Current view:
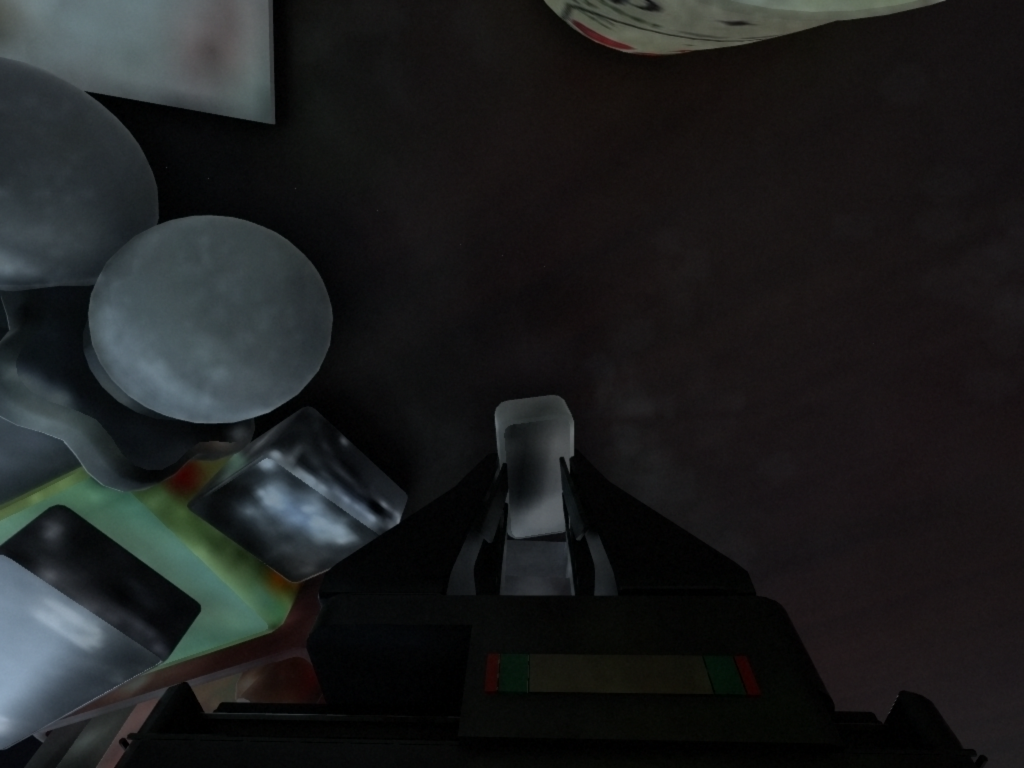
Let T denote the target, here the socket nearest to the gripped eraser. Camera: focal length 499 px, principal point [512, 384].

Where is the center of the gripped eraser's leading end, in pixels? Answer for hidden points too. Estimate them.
[537, 523]
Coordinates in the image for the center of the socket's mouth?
[535, 558]
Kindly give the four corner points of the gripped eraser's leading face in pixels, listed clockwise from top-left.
[505, 514], [562, 506], [571, 533], [510, 542]
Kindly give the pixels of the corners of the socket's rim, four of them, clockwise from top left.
[500, 539], [569, 542], [573, 578], [497, 575]
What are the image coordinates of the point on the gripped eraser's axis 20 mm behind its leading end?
[535, 471]
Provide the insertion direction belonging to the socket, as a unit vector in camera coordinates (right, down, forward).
[-0.01, 0.90, 0.44]
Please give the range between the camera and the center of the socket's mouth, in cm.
17.6 cm
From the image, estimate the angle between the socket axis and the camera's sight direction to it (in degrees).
45°
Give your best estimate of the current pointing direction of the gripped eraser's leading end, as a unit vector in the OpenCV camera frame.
[0.06, 0.90, 0.43]
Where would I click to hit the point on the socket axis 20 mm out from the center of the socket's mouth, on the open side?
[537, 510]
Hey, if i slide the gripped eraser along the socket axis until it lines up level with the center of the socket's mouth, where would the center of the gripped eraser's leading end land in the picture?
[535, 558]
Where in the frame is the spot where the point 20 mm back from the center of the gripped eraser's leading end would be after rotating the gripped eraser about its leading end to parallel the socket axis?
[539, 472]
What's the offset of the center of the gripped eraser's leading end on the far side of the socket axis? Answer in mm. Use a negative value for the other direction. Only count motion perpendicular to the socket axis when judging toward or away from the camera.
-0.1
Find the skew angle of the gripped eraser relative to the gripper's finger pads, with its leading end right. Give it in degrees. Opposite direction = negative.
1
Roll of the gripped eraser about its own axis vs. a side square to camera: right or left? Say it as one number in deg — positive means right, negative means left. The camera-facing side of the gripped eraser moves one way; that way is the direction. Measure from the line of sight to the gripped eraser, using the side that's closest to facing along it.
8
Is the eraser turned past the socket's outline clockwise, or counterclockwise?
counterclockwise
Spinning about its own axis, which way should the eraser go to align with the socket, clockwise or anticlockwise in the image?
It should go clockwise.
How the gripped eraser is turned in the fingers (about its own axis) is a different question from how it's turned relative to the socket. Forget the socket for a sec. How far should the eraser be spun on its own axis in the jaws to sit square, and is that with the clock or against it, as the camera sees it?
10 degrees with the clock
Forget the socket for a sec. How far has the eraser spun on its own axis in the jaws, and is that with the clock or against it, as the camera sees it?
10 degrees against the clock
